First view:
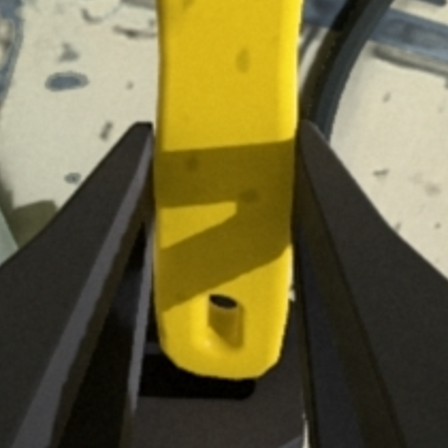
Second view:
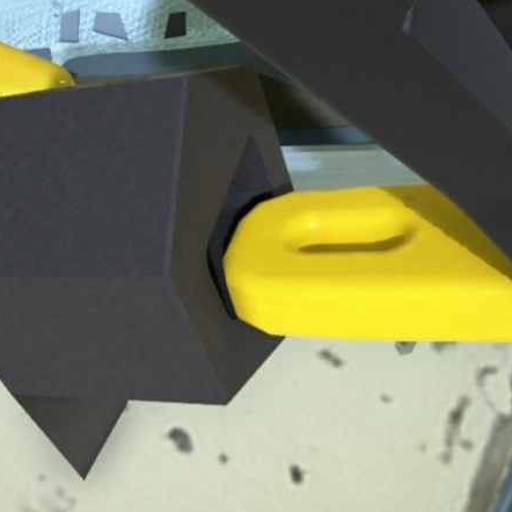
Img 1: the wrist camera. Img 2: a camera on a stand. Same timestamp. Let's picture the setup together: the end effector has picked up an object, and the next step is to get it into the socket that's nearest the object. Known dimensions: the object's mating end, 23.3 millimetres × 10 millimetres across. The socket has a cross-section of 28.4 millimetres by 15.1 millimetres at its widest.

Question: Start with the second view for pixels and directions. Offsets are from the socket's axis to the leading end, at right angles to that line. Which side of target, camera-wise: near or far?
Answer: Near.
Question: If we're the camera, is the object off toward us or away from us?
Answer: toward us
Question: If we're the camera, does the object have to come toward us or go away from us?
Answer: away from us
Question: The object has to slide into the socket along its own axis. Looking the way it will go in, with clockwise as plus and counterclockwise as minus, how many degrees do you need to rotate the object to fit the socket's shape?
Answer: -5°
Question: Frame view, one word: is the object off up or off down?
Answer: down
